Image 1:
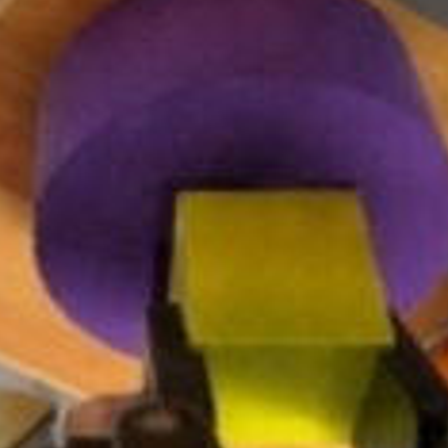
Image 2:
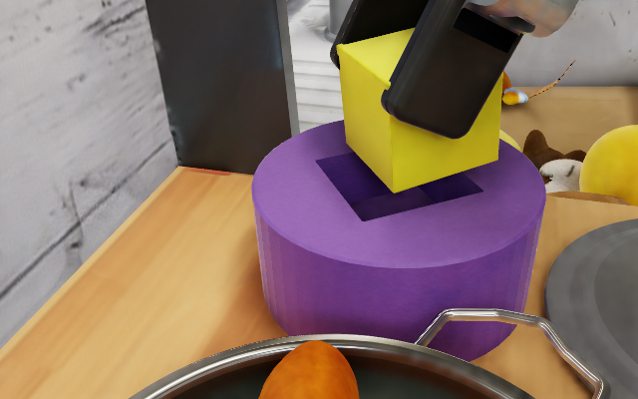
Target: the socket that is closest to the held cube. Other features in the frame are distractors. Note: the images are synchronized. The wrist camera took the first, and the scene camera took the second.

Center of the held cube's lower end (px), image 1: (257, 247)
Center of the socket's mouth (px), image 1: (247, 247)
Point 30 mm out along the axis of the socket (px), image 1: (269, 390)
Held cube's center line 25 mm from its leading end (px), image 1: (277, 378)
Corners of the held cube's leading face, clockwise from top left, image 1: (178, 191), (357, 190), (327, 297), (168, 298)
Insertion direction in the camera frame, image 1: [-0.01, -0.64, 0.77]
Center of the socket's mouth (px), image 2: (395, 175)
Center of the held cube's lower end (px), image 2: (418, 151)
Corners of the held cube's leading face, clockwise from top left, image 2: (346, 143), (439, 115), (498, 159), (393, 194)
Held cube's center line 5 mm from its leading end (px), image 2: (418, 134)
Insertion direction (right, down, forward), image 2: [0.04, 0.84, 0.54]
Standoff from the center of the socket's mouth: 6.0 mm
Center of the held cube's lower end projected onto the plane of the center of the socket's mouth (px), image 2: (417, 170)
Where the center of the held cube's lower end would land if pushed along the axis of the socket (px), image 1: (253, 222)
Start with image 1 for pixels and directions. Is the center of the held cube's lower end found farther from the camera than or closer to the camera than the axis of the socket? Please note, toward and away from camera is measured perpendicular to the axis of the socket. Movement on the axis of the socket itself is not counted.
Closer
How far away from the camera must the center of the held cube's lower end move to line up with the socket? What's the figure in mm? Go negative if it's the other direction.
6.3
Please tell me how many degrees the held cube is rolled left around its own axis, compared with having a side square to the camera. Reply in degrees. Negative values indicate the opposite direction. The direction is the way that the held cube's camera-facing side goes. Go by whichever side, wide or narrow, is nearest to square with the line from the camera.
-12
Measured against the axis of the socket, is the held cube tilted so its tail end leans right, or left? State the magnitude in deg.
Left, 1°
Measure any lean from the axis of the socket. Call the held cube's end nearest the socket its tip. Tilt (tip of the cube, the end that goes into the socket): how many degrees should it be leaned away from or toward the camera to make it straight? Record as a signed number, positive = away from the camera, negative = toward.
5°
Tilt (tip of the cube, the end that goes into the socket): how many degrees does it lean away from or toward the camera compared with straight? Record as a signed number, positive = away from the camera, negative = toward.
-5°
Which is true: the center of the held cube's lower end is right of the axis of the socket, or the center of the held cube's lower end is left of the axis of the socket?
Right
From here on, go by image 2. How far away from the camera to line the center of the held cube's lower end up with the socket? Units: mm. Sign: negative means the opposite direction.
-2.8
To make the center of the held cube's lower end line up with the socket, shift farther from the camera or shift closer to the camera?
Closer
